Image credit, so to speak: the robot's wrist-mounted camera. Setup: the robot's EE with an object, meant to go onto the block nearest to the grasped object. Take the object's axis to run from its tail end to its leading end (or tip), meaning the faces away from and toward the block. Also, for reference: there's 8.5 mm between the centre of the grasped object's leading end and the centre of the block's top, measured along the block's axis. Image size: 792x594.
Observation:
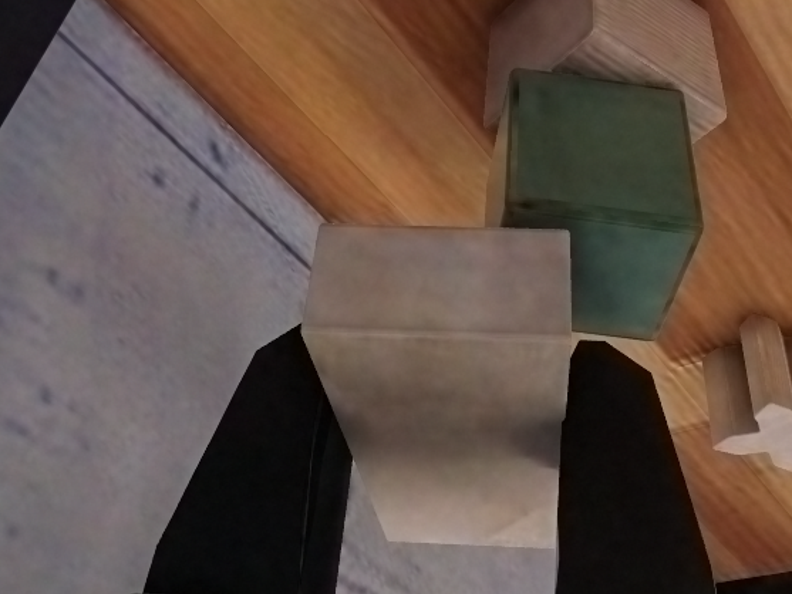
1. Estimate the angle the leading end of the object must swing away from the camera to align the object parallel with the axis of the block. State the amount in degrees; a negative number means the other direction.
10
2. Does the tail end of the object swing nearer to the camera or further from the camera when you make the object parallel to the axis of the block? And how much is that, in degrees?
10° nearer
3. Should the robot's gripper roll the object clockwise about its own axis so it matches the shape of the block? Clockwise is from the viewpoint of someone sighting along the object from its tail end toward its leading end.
Yes
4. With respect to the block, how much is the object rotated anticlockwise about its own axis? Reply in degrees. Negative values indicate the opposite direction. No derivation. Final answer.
9
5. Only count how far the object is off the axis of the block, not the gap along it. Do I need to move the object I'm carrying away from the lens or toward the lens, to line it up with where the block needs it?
I need to move it toward the lens.
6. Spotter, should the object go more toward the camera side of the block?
Yes
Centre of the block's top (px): [586, 279]
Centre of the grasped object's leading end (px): [462, 369]
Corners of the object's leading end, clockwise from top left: [318, 219], [570, 226], [555, 466], [395, 459]
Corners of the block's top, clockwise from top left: [503, 202], [709, 228], [658, 347], [475, 324]
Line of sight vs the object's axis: 69°
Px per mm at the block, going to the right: 6.7
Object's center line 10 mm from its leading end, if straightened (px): [457, 433]
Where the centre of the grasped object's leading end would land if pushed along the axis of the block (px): [466, 320]
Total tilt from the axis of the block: 10°
